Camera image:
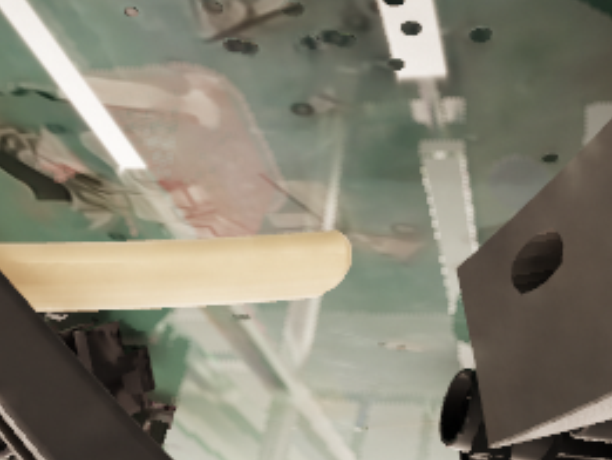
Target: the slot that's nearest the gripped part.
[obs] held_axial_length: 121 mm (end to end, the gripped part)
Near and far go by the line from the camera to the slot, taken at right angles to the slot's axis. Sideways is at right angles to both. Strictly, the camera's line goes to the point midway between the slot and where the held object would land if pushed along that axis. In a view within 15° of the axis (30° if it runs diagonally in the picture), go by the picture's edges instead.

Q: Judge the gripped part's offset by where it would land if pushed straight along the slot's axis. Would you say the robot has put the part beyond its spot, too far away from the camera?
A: No
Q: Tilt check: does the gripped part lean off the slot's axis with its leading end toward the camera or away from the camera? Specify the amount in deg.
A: 0 degrees
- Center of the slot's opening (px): [536, 261]
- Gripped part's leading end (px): [337, 264]
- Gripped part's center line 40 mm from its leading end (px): [33, 278]
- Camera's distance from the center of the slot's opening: 14.1 cm
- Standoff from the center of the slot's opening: 3.25 cm
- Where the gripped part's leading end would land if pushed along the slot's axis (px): [542, 236]
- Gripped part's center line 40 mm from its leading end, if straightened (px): [33, 283]
